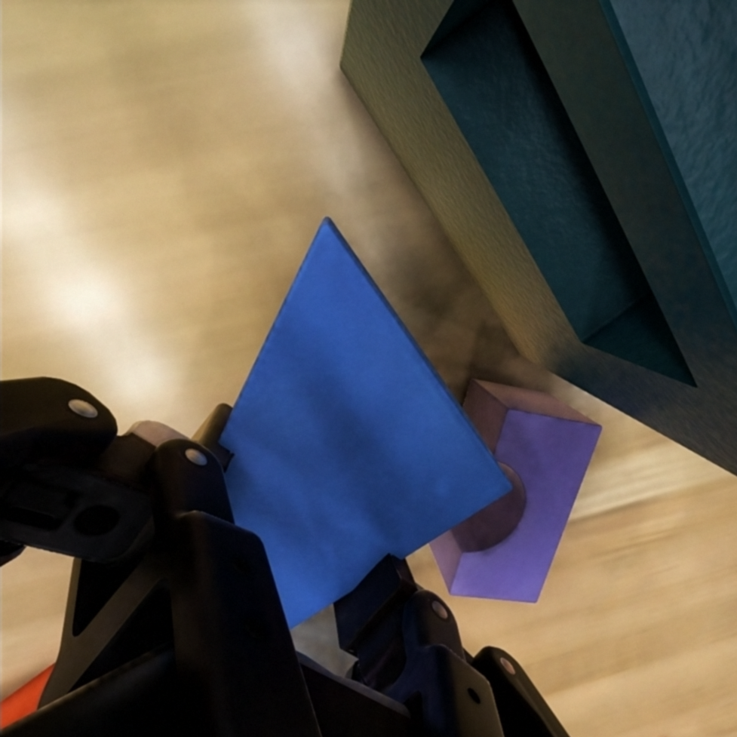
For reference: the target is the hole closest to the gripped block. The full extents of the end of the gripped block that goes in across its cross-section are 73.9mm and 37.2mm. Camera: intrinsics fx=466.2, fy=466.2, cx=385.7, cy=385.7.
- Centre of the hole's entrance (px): [550, 212]
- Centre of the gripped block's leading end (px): [418, 347]
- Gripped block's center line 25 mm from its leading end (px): [337, 404]
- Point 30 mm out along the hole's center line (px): [425, 306]
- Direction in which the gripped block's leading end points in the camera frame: [0.82, -0.56, -0.13]
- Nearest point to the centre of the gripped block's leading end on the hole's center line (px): [405, 321]
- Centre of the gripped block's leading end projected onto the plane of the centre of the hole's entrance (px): [534, 261]

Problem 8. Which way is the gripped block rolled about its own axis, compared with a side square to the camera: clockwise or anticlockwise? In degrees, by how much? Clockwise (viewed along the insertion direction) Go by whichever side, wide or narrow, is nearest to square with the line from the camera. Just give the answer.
20° clockwise

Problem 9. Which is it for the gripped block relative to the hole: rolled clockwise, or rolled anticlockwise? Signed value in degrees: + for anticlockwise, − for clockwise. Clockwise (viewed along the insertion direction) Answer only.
-2

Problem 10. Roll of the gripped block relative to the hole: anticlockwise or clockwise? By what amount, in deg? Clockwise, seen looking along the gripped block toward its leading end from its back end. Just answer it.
2° clockwise

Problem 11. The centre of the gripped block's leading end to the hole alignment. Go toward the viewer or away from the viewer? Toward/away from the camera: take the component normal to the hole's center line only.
Toward

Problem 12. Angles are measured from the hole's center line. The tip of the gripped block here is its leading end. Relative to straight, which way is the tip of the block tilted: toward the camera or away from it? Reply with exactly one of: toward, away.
toward

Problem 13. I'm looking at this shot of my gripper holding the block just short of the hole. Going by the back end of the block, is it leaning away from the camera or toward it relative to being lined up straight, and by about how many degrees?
Away from the camera, 4°
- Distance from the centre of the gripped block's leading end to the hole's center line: 23.2 mm
